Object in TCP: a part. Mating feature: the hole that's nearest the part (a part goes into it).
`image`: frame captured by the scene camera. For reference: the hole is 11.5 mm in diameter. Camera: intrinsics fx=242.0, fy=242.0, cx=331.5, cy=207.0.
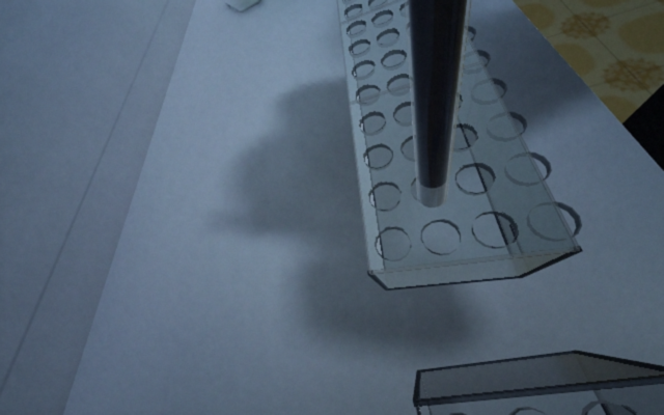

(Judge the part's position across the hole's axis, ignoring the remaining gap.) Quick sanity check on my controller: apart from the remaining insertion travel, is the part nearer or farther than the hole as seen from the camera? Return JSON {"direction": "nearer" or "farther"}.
{"direction": "nearer"}

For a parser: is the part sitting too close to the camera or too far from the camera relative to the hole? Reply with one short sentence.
It is too close to the camera.

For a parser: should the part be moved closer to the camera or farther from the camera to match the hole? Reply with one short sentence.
It should be moved farther from the camera.

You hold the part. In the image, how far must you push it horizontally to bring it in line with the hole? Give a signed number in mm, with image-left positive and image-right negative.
+1.6 mm

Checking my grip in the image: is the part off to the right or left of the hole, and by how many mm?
Right, 1.6 mm

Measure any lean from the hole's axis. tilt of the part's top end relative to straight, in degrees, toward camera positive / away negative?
-7°

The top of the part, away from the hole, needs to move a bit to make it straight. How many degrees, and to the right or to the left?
2° to the right

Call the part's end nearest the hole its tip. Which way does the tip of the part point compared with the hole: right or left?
Right
